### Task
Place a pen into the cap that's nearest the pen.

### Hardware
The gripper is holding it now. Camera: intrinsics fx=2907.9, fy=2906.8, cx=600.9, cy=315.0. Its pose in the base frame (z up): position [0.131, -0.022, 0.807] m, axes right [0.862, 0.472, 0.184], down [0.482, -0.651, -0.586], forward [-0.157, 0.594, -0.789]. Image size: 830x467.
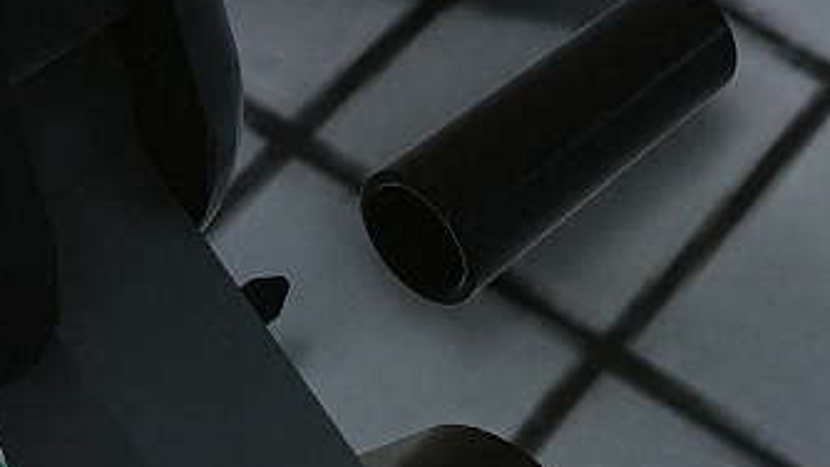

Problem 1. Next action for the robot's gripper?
Tilt the pen's tail end 8° away from the camera, pivoting on its leading end. Move the pen 4 mm down in the image. Then push it straight in.

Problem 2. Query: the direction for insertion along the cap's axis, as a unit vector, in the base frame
[0.21, 0.98, 0.00]

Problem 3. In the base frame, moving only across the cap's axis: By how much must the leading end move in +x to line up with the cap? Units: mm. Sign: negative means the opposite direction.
4

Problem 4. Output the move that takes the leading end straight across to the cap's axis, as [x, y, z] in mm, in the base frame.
[4.5, -1.0, -0.2]

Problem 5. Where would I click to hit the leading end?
(283, 282)

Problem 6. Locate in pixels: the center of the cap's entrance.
(414, 241)

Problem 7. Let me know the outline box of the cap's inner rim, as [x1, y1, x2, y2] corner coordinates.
[369, 186, 461, 294]

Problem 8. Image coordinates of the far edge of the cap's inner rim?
(389, 260)

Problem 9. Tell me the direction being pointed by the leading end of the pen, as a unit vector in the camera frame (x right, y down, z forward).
[0.56, -0.50, 0.66]

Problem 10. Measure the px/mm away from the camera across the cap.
5.4

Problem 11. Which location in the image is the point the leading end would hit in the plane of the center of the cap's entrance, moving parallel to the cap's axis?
(380, 210)
